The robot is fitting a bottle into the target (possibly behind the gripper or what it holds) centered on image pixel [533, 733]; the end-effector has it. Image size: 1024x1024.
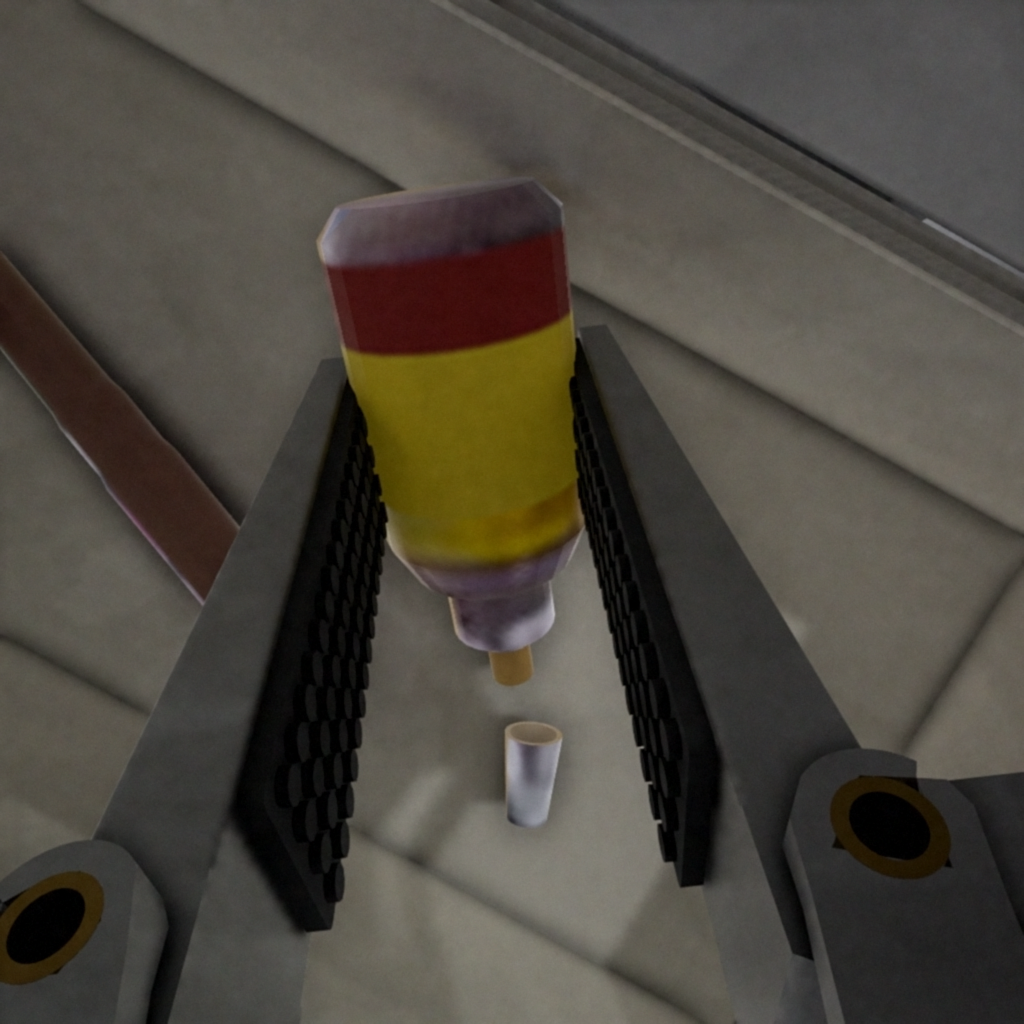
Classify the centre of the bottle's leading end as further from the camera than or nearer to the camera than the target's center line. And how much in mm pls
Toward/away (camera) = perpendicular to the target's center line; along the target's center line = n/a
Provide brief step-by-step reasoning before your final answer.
Leading end at (513, 672), target at (533, 733)
Gap along the axis ≈ 12.0 mm
Pushed straight in, it lands at (508, 735)
Its miss has a component of 4.9 px nearer to the camera
Scale that way ≈ 2.21 px/mm
Offset = 4.9 / 2.21 = 2.2 mm
Answer: 2.2 mm nearer

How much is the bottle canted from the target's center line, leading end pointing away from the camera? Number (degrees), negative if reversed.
22

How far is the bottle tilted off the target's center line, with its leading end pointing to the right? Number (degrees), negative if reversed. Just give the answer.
11

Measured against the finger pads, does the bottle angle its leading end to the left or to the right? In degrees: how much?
1° right

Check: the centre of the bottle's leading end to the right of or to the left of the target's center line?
left

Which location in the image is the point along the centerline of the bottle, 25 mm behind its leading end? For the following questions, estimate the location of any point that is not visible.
(494, 553)

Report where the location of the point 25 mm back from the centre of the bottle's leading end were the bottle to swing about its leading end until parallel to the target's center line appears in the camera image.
(524, 535)
